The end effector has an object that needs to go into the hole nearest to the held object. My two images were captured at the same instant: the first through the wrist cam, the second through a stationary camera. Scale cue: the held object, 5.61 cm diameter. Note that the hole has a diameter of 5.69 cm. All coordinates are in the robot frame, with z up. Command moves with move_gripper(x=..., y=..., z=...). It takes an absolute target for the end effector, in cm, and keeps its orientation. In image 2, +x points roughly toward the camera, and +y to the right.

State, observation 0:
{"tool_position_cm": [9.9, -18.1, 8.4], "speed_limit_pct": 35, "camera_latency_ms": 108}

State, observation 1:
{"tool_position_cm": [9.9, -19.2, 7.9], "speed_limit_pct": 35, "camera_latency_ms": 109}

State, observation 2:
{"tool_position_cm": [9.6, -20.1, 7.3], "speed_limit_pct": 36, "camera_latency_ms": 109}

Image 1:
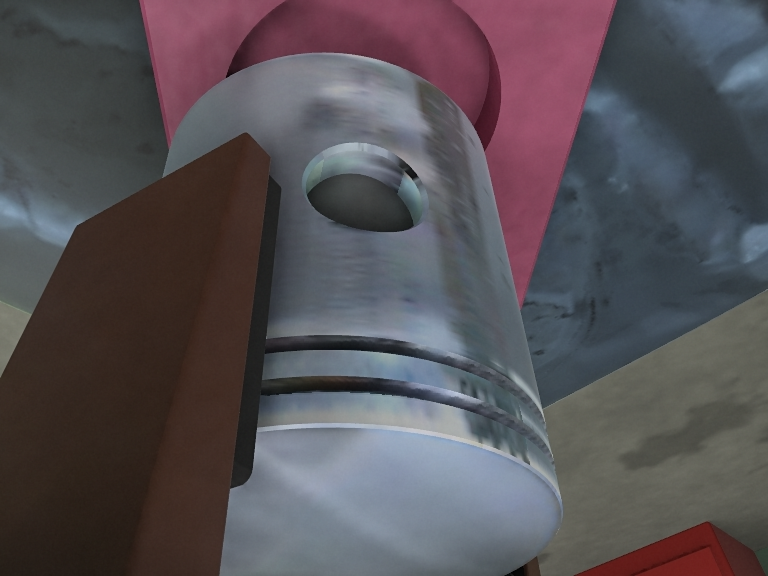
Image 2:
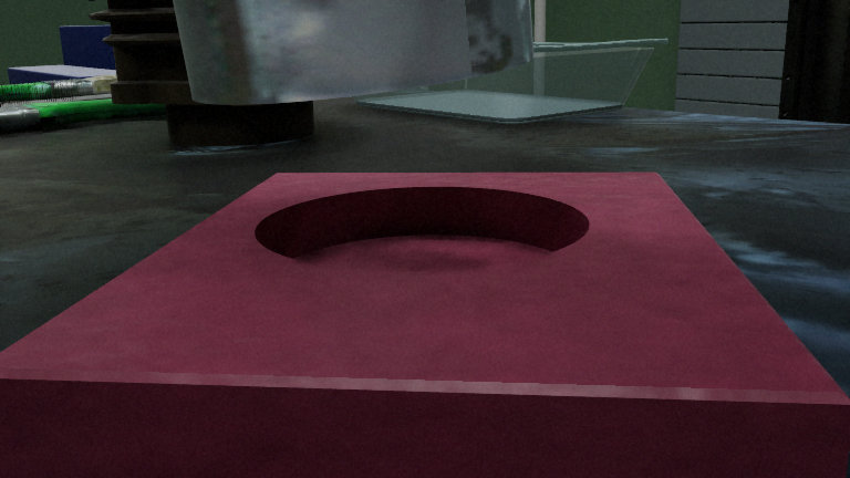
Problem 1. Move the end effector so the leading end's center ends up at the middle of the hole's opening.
move_gripper(x=9.7, y=-19.2, z=4.8)
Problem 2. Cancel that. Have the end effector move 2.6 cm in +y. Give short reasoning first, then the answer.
Now at [9.6, -20.1, 7.3]
Move by [0.0, 2.6, 0.0]
x: 9.6 + 0.0 = 9.6
y: -20.1 + 2.6 = -17.5
z: 7.3 + 0.0 = 7.3
Answer: move_gripper(x=9.6, y=-17.5, z=7.3)
